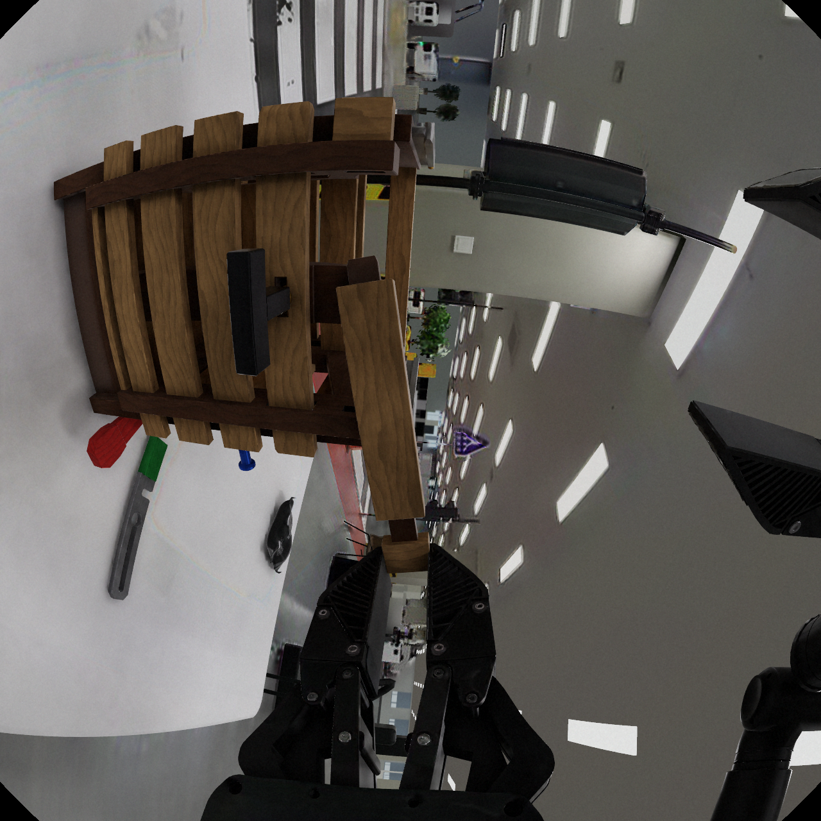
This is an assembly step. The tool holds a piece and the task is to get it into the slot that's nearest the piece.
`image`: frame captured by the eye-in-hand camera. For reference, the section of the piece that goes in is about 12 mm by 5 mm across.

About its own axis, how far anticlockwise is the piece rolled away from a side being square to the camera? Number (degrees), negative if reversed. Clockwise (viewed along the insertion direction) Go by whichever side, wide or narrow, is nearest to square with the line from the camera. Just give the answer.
9

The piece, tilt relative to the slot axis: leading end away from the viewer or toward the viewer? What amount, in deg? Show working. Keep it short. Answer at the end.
If it were straight, the piece would be seen about 97° from end-on
It's seen about 82° from end-on
Its tail end leans 97 - 82 = 15° toward the viewer, so its leading end points away from the viewer
Final answer: 15° away

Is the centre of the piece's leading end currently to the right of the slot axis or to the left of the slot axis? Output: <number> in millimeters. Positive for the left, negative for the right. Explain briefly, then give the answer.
Leading end at (362, 257), slot at (364, 171)
Gap along the axis ≈ 34.5 mm
Pushed straight in, it lands at (366, 170)
Its miss has a component of 1.6 px to the right
Scale that way ≈ 2.65 px/mm
Offset = 1.6 / 2.65 = 0.6 mm
Final answer: -0.6

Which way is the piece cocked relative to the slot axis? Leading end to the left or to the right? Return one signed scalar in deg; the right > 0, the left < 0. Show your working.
Leading end at (362, 257)
50 mm back along its center line: (379, 382)
If it were straight, that would be at (359, 374)
The difference has a component of 19.5 px to the right
At about 2.4 px/mm, that's 19.5 / 2.4 = 8.1 mm
Its tail end leans asin(8.1 / 50) = 9° that way, so its leading end points to the left
Final answer: -9

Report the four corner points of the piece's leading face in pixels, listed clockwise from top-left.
(346, 259), (375, 254), (377, 256), (349, 260)

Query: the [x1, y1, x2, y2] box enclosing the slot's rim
[344, 171, 384, 172]

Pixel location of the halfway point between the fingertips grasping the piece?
(409, 565)

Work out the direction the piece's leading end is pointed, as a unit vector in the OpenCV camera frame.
[-0.13, -0.95, -0.27]

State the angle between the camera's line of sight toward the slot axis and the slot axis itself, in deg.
84
